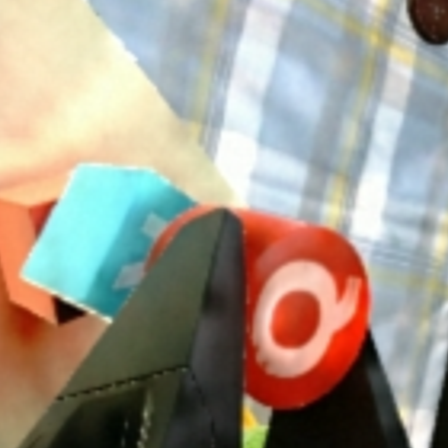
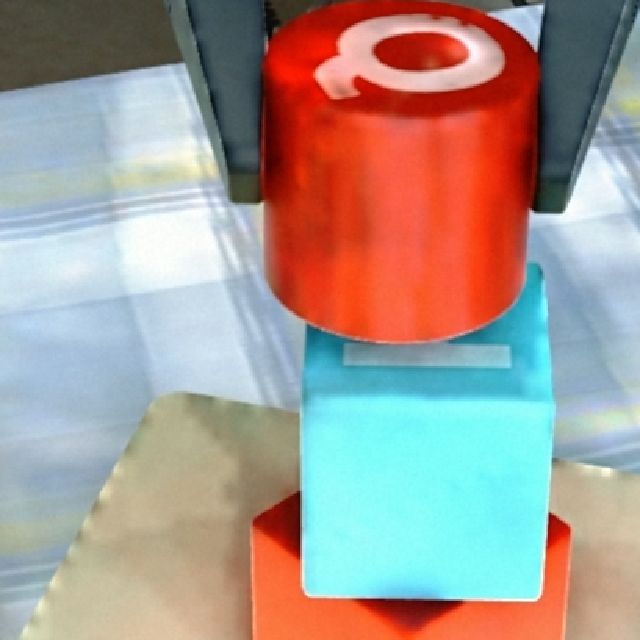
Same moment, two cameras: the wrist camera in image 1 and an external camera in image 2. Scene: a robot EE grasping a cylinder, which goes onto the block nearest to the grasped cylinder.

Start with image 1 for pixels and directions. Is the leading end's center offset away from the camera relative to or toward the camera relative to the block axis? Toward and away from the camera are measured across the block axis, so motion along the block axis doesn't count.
away

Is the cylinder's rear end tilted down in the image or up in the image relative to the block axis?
down

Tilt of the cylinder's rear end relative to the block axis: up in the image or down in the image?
down

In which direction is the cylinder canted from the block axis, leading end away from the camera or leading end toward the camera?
away

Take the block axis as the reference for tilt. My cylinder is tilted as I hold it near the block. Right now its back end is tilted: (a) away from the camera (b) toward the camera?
b
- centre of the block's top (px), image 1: (169, 266)
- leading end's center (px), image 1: (207, 280)
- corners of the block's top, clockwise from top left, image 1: (149, 166), (246, 233), (188, 358), (78, 304)
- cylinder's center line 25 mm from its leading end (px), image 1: (292, 314)
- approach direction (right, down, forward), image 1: [-0.58, -0.11, 0.80]
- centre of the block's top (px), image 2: (426, 328)
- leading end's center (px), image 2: (393, 273)
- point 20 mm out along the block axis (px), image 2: (430, 186)
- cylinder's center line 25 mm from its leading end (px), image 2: (400, 82)
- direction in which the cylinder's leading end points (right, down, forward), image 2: [-0.01, 0.85, 0.52]
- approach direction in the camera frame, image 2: [0.01, 0.82, 0.57]
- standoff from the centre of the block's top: 8.0 mm
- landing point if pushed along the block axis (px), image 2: (392, 328)
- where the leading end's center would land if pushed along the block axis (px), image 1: (183, 273)
